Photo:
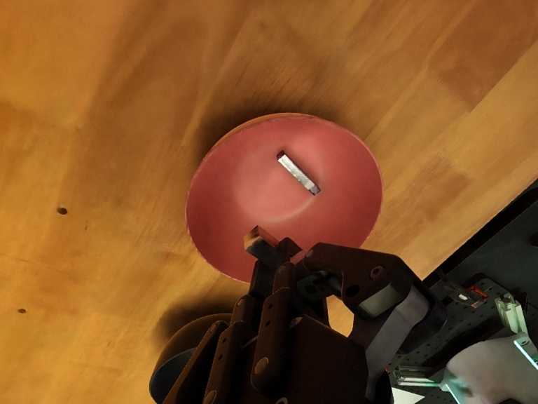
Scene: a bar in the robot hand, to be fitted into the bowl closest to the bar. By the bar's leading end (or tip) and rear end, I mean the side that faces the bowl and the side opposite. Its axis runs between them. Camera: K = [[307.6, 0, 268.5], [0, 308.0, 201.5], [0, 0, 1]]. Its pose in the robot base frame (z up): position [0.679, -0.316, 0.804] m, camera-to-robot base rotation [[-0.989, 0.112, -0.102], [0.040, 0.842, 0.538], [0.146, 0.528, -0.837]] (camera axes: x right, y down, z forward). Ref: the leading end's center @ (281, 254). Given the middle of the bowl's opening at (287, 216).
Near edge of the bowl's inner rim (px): (261, 124)
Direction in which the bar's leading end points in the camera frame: [-0.13, -0.53, 0.84]
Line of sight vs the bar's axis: 42.7°
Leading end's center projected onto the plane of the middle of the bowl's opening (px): (268, 205)
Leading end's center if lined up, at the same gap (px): (304, 264)
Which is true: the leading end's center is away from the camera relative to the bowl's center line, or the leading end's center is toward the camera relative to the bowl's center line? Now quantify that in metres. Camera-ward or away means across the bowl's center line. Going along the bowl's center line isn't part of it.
Toward, 0.0159 m
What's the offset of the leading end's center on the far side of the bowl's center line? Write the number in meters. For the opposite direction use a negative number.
-0.0159
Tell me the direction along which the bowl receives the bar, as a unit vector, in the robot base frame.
[0.00, 0.00, -1.00]
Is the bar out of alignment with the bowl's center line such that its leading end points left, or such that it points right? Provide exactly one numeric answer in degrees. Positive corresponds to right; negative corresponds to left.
0.9
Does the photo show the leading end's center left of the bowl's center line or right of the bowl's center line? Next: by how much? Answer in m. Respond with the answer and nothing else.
Left, 0.0129 m
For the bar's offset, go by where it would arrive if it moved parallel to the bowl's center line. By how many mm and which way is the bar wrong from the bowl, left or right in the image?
12.9 mm left
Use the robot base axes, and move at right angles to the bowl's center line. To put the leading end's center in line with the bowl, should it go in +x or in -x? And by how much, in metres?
-x, 0.0161 m
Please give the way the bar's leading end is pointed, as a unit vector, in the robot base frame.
[-0.02, 0.00, -1.00]
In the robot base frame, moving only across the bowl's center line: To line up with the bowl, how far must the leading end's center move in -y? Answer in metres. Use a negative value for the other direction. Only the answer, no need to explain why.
-0.0126
